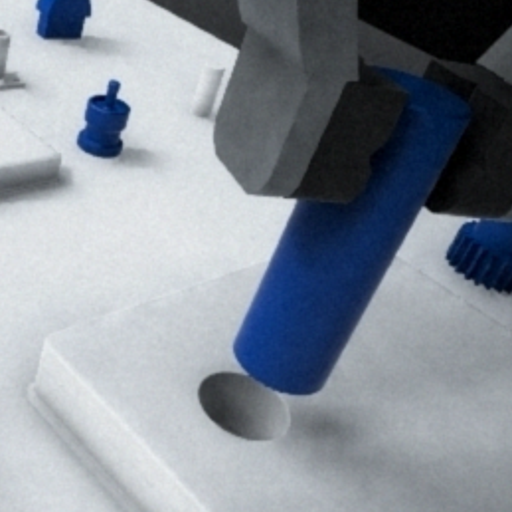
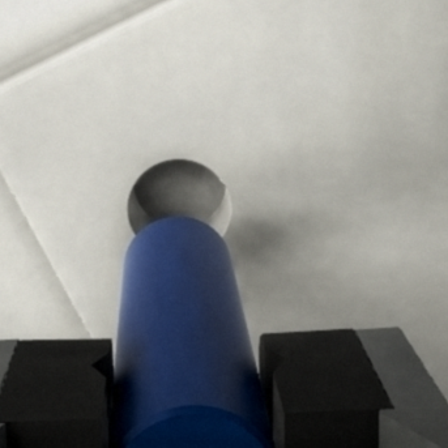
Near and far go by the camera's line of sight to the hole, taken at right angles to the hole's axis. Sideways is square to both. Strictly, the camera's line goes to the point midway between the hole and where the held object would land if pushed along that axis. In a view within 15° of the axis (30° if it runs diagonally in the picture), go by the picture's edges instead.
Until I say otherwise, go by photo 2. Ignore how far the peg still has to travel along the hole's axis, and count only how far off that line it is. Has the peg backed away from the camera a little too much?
Yes
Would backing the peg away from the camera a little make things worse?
Yes
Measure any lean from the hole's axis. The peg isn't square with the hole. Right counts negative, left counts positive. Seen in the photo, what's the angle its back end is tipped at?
-2°
